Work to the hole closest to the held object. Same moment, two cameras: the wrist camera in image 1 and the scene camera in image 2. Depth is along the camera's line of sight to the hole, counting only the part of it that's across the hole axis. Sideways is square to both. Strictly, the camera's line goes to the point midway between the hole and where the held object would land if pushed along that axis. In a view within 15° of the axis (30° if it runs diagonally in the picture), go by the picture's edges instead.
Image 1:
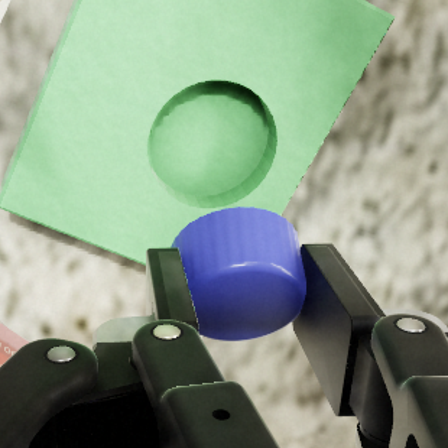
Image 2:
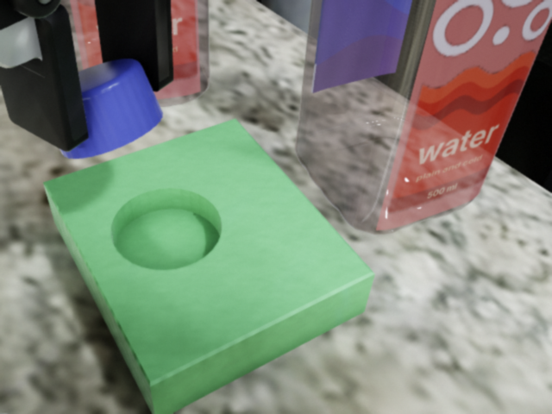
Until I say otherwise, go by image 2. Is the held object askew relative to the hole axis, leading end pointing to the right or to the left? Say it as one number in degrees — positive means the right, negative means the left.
16
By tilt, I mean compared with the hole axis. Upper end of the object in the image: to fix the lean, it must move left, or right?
right
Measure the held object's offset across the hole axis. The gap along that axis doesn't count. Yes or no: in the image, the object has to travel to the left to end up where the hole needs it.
No
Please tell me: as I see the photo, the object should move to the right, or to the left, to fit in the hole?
To the right
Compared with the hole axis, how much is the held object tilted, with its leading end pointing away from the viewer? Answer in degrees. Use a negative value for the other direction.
-20
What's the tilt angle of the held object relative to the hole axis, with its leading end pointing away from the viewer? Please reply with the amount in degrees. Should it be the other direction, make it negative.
-20
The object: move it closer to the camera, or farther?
Closer
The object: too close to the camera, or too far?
Too far
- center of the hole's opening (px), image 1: [212, 146]
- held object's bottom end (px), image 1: [233, 251]
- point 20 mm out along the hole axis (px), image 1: [226, 170]
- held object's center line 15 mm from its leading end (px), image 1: [241, 301]
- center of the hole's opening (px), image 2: [166, 226]
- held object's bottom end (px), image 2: [112, 132]
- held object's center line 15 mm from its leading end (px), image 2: [90, 84]
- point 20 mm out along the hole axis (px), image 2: [162, 181]
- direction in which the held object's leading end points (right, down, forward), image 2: [0.29, 0.83, 0.48]
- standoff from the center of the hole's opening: 31 mm
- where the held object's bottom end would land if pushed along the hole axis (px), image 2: [125, 205]
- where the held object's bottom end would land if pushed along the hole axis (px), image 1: [212, 207]
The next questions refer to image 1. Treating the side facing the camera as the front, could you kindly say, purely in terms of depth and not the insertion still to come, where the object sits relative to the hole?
Behind it
